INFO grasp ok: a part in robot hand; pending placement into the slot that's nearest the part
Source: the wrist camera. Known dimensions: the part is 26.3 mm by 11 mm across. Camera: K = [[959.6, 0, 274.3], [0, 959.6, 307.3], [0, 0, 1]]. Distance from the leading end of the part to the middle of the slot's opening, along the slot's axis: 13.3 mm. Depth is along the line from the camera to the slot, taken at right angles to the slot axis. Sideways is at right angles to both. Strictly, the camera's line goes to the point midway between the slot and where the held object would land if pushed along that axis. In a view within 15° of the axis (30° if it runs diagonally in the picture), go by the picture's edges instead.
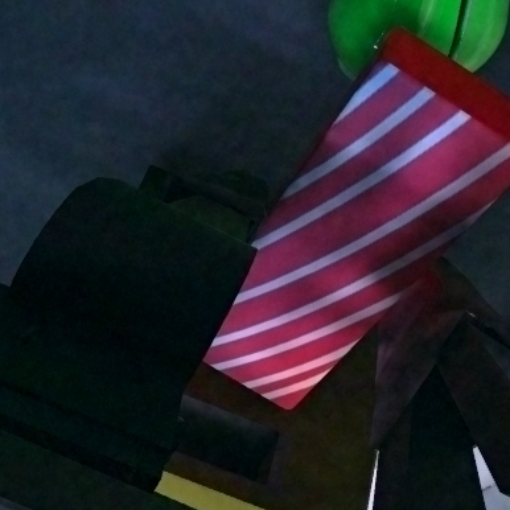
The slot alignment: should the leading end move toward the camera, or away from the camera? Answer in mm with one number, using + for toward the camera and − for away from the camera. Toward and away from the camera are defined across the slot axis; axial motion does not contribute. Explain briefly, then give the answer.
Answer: Leading end at (241, 360), slot at (207, 432)
Gap along the axis ≈ 13.3 mm
Pushed straight in, it lands at (221, 397)
Its miss has a component of 38.4 px away from the camera
Scale that way ≈ 3.92 px/mm
Offset = 38.4 / 3.92 = 9.8 mm
Answer: 9.8
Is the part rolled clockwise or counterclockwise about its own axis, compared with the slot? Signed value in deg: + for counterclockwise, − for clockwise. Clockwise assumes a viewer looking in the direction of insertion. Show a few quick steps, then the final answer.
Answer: Across its leading end, its midline runs from (184, 326) to (296, 393)
Matched to the slot, that would run from (182, 330) to (298, 388)
So it's rolled about 5° clockwise
Answer: -5
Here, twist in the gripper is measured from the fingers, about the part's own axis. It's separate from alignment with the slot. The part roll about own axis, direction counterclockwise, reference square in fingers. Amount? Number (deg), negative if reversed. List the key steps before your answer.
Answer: Across its leading end, its midline runs from (184, 326) to (296, 393)
Square in the fingers, that would run from (182, 331) to (298, 388)
So it's rolled about 6° clockwise
Answer: -6
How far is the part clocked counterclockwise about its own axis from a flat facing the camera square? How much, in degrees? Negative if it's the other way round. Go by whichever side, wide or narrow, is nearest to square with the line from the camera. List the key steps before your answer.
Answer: Across its leading end, its midline runs from (184, 326) to (296, 393)
Square to the camera, that would run from (190, 318) to (292, 402)
So it's rolled about 12° counterclockwise
Answer: 12
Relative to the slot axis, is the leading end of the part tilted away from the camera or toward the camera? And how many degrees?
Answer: away, 1°
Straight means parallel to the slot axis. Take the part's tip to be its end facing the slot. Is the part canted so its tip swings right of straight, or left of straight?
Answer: Left
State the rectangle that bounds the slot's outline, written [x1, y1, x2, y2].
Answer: [129, 381, 280, 485]
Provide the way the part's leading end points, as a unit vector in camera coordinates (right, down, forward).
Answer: [-0.44, 0.54, 0.72]
